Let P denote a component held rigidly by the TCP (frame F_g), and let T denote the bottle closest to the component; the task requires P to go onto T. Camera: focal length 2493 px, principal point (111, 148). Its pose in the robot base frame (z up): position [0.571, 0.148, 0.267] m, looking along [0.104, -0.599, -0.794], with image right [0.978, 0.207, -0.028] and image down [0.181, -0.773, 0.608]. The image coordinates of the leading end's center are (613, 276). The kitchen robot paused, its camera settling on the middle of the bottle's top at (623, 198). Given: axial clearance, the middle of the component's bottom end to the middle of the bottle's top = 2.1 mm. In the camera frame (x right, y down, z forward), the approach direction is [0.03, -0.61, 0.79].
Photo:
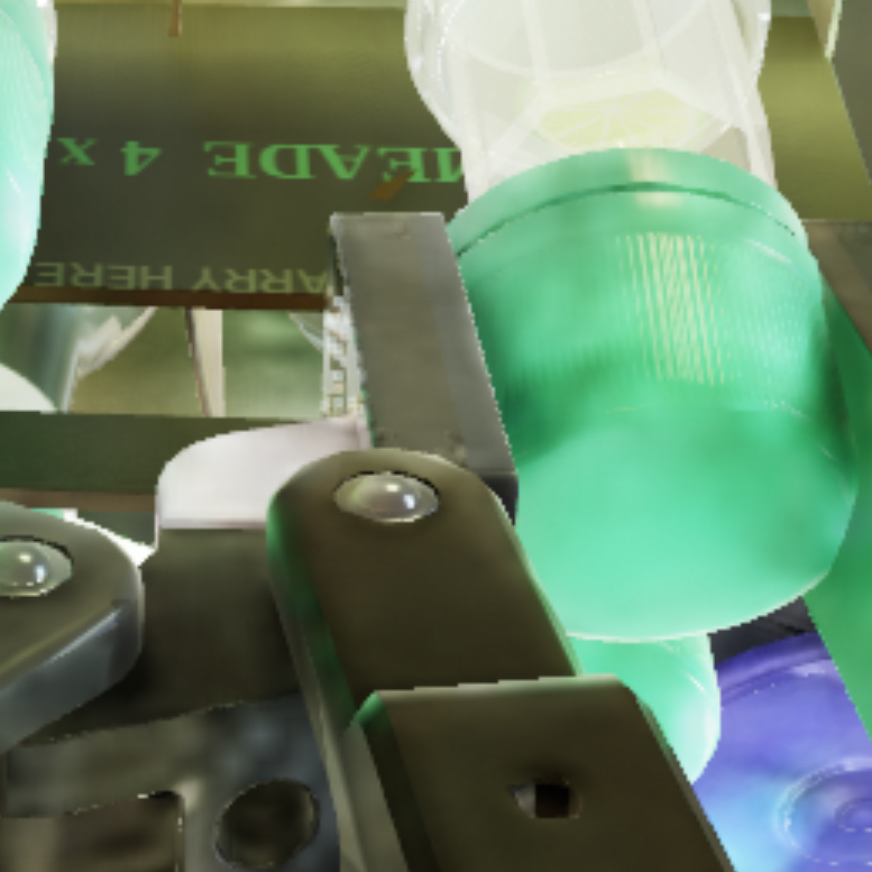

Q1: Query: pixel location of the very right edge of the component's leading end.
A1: (808, 243)
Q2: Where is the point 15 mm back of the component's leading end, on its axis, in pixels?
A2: (643, 459)
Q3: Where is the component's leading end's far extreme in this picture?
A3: (638, 390)
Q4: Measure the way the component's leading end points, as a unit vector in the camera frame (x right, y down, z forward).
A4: [0.01, -0.72, 0.69]
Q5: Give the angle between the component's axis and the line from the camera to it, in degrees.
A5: 50 degrees
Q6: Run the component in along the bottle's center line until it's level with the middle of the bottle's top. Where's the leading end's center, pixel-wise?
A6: (609, 256)
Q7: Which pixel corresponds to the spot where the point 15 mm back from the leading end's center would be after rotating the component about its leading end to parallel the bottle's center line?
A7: (645, 434)
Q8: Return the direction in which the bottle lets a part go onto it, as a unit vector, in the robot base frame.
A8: [0.00, 0.00, -1.00]
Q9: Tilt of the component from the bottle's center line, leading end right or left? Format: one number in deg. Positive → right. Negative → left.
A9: 2
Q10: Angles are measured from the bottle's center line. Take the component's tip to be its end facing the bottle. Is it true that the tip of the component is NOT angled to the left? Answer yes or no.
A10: yes
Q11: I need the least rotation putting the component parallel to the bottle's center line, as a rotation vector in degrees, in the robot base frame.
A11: [-8, -3, 0]
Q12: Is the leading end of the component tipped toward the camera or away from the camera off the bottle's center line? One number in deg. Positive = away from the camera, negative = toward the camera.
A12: -9
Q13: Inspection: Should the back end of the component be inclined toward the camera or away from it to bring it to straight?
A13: The back end should be inclined 9° toward the camera.
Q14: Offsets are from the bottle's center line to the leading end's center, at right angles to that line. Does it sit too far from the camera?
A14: Yes.
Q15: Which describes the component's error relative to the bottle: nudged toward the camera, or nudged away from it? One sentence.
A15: It's nudged away from the camera.
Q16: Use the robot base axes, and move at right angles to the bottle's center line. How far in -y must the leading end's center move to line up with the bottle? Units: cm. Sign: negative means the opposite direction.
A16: -0.49
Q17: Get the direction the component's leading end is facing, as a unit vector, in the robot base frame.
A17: [-0.05, 0.15, -0.99]
